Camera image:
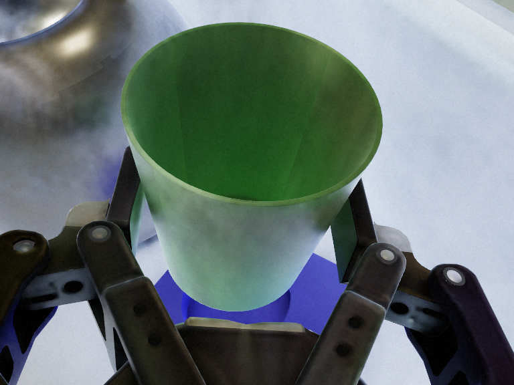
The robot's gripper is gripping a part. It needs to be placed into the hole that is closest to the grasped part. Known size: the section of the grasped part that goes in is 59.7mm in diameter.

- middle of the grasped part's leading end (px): [233, 250]
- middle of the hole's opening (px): [235, 298]
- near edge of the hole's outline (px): [252, 347]
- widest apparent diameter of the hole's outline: 111 px
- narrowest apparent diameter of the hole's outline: 97 px
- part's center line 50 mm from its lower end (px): [244, 173]
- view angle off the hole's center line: 29°
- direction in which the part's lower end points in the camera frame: [-0.11, 0.61, 0.78]
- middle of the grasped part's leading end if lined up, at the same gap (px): [204, 217]
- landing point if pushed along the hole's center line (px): [259, 328]
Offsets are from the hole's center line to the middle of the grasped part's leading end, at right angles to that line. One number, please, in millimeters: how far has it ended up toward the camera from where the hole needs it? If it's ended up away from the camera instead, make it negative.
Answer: +21.8 mm
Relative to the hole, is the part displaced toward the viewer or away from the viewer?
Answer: Toward the viewer
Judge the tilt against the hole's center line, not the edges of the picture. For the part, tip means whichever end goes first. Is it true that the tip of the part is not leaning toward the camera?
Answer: Yes
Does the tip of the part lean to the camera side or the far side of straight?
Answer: It leans to the far side, by 5°.
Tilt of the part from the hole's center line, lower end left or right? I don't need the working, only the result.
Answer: left
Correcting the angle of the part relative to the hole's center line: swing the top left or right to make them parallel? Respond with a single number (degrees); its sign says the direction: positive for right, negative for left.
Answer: -14
